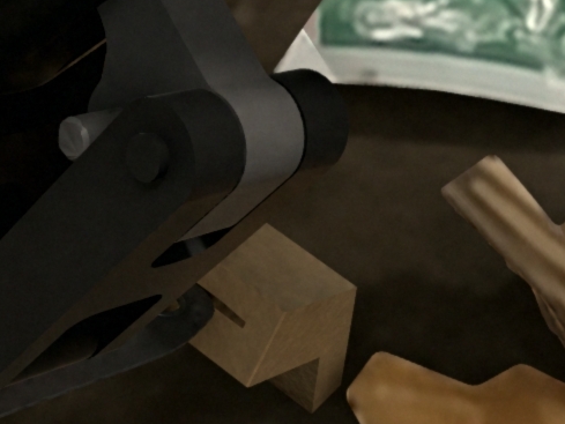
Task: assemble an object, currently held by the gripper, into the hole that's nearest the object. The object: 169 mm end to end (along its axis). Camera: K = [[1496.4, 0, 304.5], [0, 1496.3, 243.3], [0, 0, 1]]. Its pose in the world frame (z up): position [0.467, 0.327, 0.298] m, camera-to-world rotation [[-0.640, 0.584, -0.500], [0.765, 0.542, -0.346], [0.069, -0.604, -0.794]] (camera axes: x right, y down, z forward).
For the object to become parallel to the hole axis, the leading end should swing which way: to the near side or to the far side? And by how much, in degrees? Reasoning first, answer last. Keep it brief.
Leading end at (198, 287)
10 mm back along its center line: (162, 299)
If it were straight, that would be at (170, 296)
The difference has a component of 8.8 px to the far side
At about 4.18 px/mm, that's 8.8 / 4.18 = 2.1 mm
Its back end leans asin(2.1 / 10) = 12° that way, so its leading end points to the near side
Final answer: Far side, 12 degrees
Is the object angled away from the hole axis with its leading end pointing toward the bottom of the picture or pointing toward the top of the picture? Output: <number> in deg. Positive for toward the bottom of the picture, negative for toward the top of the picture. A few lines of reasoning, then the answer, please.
Leading end at (198, 287)
10 mm back along its center line: (162, 299)
If it were straight, that would be at (170, 296)
The difference has a component of 1.3 px toward the bottom of the picture
At about 5.15 px/mm, that's 1.3 / 5.15 = 0.3 mm
Its back end leans asin(0.3 / 10) = 2° that way, so its leading end points toward the top of the picture
Final answer: -2
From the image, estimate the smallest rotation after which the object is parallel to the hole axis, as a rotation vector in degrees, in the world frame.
[-4, -10, 6]
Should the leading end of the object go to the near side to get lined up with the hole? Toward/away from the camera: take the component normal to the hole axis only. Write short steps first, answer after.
Leading end at (198, 287), hole at (202, 293)
Gap along the axis ≈ 3.1 mm
Pushed straight in, it lands at (207, 285)
Its miss has a component of 6.3 px to the near side
Scale that way ≈ 4.09 px/mm
Offset = 6.3 / 4.09 = 1.5 mm
Final answer: No
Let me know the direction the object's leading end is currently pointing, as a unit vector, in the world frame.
[-0.90, 0.12, -0.41]
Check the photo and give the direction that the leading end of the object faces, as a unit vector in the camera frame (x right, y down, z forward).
[0.64, -0.21, 0.74]
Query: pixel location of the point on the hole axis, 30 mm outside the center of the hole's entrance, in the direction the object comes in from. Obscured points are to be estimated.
(114, 320)
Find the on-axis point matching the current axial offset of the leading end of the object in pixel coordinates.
(194, 295)
